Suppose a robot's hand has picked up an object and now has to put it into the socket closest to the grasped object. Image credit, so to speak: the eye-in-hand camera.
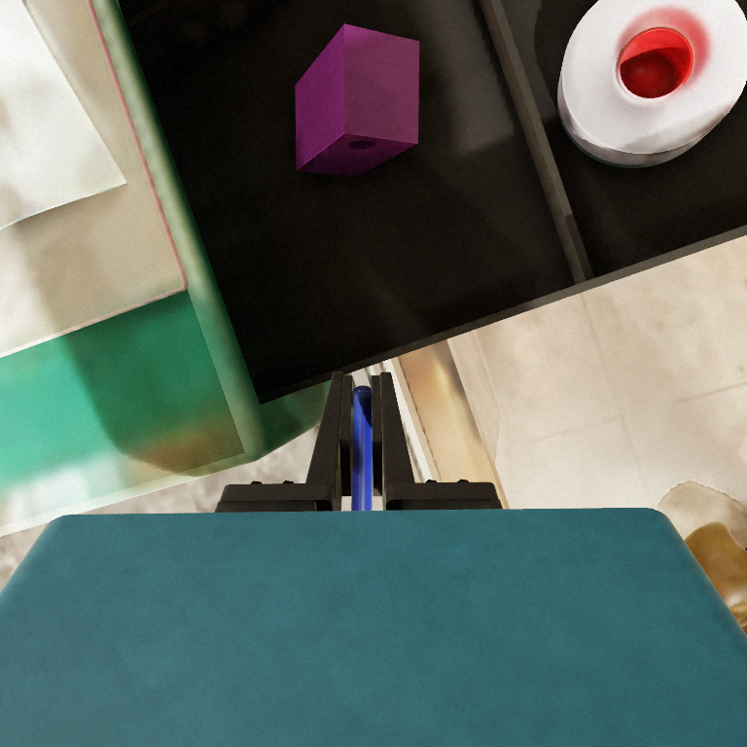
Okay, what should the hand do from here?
Tilt the object's back end 3° nearer to the camera, pivoting on its leading end. Move the object 3.1 mm further from the camera. Then push it straight in.

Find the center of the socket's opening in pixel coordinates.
[362, 144]

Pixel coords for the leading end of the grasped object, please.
[363, 386]

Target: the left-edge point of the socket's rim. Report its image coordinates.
[348, 144]

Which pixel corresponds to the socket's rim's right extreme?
[377, 145]

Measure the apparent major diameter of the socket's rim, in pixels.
29

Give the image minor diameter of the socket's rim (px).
8

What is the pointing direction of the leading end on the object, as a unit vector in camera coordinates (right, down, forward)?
[0.02, -0.99, -0.16]

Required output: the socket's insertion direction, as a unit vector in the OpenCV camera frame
[0.00, -0.99, -0.11]

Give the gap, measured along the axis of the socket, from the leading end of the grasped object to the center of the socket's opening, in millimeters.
88.4

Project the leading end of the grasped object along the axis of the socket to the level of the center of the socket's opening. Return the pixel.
[363, 142]
